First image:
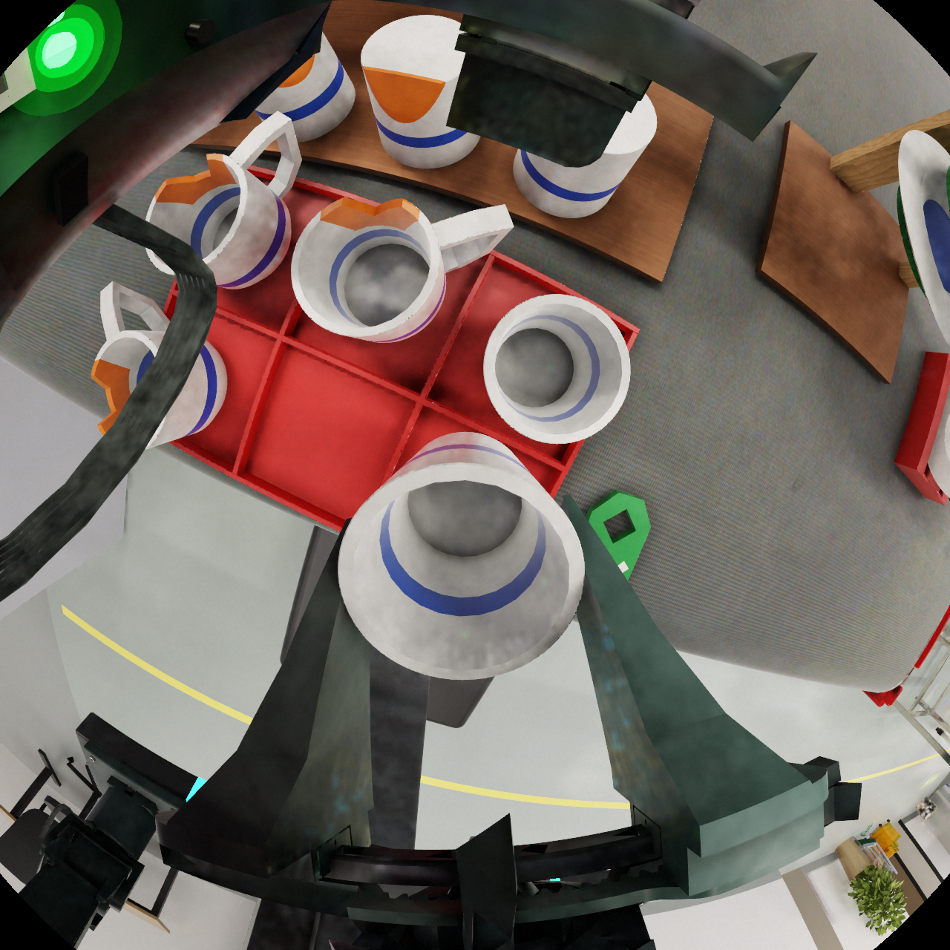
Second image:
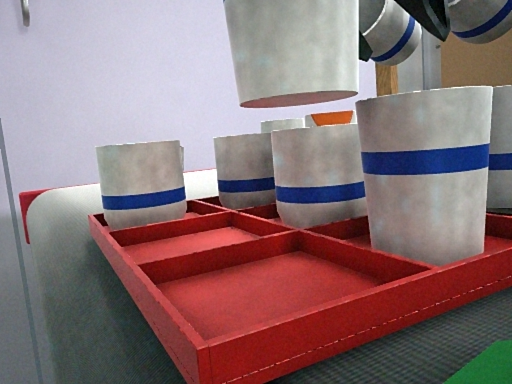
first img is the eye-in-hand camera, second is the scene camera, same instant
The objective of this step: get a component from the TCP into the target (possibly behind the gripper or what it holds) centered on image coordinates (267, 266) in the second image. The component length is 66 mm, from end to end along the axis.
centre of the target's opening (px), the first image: x=460, y=505
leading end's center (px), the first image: x=465, y=494
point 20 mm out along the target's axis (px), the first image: x=459, y=520
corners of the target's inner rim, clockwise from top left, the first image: x=422, y=403, x=562, y=471, x=493, y=593, x=363, y=537
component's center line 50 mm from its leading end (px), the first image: x=462, y=554
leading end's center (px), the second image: x=297, y=100
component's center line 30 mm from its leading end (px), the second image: x=291, y=17
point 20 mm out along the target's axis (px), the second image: x=262, y=210
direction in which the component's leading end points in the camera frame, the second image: [0.09, 0.99, 0.11]
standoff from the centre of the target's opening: 57.1 mm
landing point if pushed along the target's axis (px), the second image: x=308, y=249
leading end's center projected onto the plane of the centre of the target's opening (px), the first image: x=465, y=458

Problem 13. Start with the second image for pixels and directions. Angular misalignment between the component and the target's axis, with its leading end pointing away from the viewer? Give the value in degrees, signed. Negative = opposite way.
-1

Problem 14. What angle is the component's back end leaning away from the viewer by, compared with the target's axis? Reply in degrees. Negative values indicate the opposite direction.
1

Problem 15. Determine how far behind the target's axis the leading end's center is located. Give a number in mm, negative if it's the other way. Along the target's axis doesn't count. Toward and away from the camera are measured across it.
18.5

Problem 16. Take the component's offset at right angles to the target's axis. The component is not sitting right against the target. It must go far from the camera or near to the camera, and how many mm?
Near to the camera, by 18.5 mm.
